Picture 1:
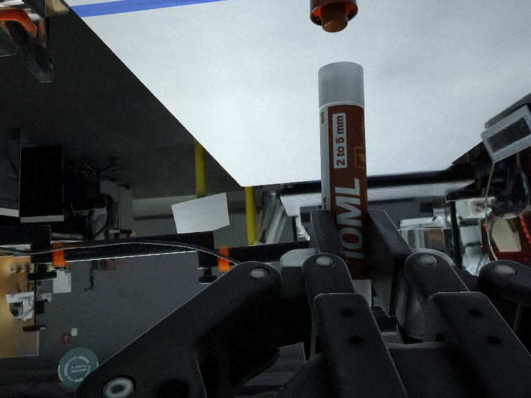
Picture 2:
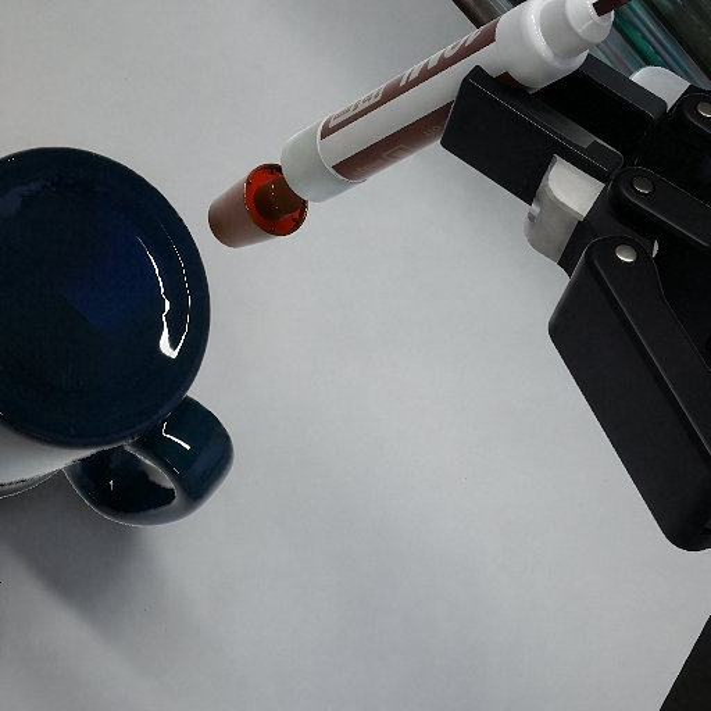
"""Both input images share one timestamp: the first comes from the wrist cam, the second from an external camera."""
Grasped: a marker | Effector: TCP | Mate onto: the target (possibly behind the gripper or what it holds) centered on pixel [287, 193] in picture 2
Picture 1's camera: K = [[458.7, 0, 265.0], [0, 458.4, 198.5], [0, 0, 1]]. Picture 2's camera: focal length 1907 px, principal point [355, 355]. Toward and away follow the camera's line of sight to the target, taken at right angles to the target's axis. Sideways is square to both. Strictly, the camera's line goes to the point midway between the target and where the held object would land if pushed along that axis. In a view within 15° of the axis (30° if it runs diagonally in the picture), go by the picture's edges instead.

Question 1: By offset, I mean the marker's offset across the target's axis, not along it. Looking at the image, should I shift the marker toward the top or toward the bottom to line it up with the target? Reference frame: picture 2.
Shift it toward the bottom of the image.

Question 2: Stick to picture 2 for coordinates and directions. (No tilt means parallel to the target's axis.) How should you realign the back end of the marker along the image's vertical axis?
Tilt it down

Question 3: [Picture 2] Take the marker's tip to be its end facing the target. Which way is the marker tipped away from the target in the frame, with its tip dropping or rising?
dropping

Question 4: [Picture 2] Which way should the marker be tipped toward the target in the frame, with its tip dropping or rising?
rising

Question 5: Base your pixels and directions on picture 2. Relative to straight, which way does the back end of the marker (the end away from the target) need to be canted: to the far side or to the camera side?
Camera side

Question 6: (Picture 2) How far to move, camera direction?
1.9 mm away from the camera.

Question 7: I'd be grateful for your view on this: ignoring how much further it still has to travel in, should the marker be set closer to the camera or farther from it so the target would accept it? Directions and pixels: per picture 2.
farther

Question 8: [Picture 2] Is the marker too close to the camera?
Yes.
